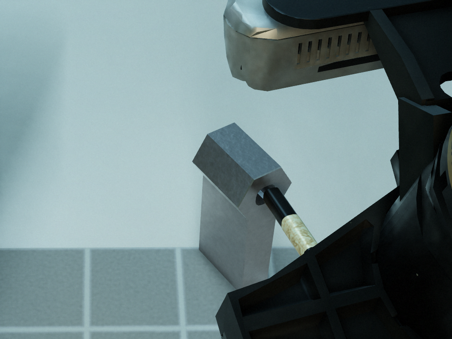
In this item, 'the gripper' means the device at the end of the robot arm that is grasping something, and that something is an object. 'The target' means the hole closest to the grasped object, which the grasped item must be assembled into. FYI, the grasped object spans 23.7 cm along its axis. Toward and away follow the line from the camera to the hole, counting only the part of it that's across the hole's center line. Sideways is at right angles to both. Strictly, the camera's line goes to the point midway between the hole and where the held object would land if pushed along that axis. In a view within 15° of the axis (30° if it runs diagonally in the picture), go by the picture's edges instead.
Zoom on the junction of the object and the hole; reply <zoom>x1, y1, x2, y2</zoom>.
<zoom>230, 160, 330, 260</zoom>
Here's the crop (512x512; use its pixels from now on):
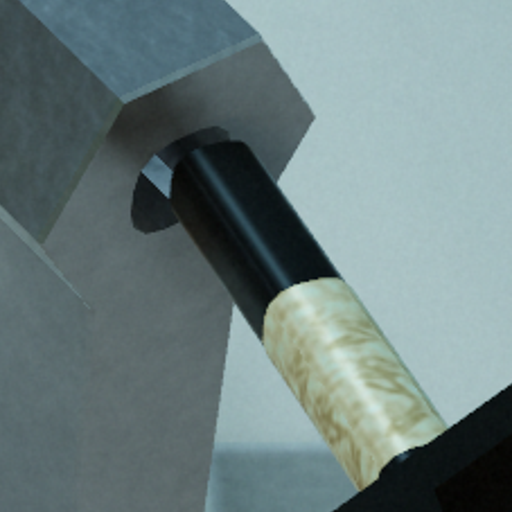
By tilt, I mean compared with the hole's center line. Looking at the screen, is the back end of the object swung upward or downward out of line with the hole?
downward
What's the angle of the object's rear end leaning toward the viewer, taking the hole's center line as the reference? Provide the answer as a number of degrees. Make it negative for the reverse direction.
14
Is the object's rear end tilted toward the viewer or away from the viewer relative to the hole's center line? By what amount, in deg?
14 degrees toward
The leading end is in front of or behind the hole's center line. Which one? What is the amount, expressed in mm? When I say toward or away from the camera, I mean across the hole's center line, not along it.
2.1 mm in front
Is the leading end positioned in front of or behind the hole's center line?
in front
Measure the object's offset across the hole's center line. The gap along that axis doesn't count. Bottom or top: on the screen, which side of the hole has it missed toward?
top
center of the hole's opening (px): [181, 180]
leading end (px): [209, 174]
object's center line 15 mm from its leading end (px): [286, 288]
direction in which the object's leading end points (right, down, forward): [-0.37, -0.56, 0.74]
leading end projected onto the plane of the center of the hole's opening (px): [187, 153]
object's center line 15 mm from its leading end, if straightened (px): [327, 290]
